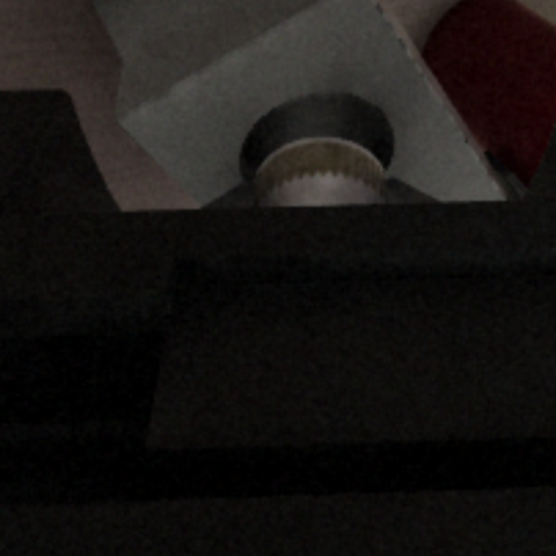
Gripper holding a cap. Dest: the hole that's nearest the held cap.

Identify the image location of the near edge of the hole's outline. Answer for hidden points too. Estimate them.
(305, 95)
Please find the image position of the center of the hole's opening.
(318, 155)
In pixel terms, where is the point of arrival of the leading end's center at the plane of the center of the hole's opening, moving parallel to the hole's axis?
(317, 173)
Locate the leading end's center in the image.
(320, 187)
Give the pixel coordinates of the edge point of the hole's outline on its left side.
(240, 174)
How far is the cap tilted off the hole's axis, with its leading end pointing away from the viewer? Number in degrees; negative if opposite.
+2
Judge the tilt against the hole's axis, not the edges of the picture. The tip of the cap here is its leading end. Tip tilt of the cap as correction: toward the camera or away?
As correction, the tip should be tilted 2° toward the camera.
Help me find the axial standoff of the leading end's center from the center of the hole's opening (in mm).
4 mm
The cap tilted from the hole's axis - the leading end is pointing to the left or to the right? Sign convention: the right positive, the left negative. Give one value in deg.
+8
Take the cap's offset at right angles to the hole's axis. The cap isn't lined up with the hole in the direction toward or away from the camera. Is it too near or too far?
Too far
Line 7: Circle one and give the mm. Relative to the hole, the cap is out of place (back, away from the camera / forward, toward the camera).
Back, away from the camera, 6 mm
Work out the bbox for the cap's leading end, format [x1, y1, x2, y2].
[253, 135, 386, 236]
